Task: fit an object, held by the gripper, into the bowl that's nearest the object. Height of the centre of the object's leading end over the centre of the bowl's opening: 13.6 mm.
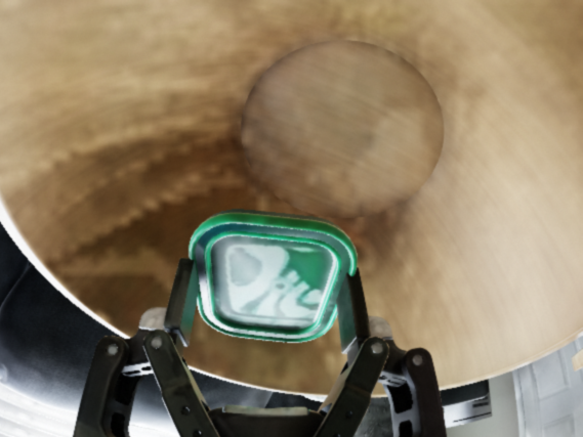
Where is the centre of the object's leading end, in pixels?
x=269, y=281
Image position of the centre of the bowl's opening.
x=344, y=230
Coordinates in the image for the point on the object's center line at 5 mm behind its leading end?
x=269, y=289
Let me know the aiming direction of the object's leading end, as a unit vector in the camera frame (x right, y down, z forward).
[0.11, -0.65, 0.75]
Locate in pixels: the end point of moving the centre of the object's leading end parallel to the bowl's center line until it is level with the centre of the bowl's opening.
x=271, y=260
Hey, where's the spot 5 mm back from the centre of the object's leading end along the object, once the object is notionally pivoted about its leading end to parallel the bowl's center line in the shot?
x=269, y=290
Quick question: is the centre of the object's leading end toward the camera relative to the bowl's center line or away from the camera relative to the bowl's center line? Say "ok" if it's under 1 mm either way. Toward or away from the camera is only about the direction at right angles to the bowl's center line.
away
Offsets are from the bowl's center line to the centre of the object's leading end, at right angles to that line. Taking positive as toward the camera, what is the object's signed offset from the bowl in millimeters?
-24 mm
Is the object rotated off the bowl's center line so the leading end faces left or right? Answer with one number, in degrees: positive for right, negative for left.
-1
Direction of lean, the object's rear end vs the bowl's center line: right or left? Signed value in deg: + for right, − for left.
+1
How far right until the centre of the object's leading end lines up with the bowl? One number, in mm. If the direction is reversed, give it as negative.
+37
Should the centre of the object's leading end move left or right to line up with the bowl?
right
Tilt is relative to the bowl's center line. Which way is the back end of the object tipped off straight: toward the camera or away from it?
The back end is tipped toward the camera.
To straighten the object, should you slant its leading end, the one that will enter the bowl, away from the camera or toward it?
toward
